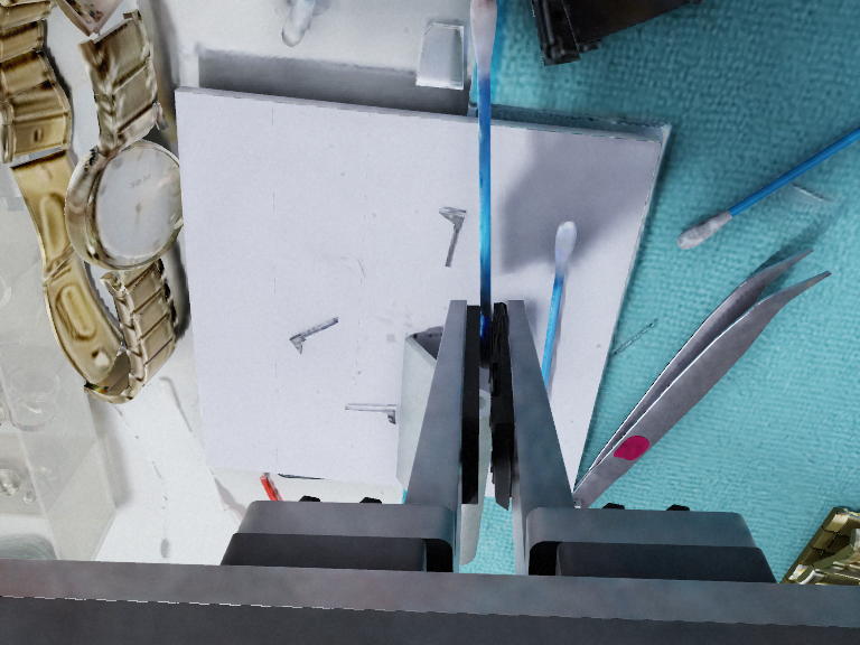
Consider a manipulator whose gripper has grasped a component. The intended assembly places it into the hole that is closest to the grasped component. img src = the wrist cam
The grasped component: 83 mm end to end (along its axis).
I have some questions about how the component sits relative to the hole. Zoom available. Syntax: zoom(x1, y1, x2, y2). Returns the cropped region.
zoom(360, 210, 600, 450)
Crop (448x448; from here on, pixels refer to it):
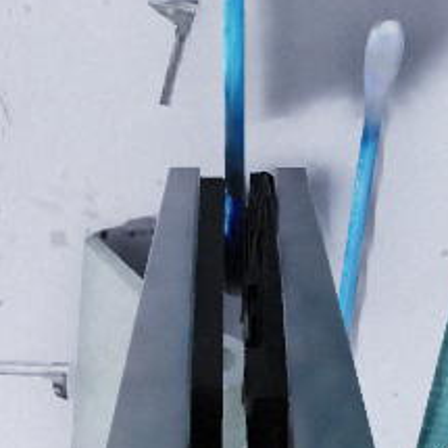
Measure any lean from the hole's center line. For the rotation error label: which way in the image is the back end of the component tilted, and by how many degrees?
Left, 6°
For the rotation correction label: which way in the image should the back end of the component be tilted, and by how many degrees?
Right, 6°
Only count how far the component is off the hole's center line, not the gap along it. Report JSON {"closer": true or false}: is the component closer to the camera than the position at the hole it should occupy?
{"closer": true}
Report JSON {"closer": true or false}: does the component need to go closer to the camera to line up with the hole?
{"closer": false}
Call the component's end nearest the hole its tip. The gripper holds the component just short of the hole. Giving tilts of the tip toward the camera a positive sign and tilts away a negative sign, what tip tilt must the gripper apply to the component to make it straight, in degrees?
-2°
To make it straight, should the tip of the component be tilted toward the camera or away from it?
The tip should be tilted 2° away from the camera.
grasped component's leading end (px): (236, 294)
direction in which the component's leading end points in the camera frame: [0.04, 0.88, 0.47]
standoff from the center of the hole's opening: 11 mm
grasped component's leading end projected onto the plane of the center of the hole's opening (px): (226, 366)
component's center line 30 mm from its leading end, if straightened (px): (264, 80)
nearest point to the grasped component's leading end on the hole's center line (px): (221, 286)
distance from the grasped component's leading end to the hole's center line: 2 mm
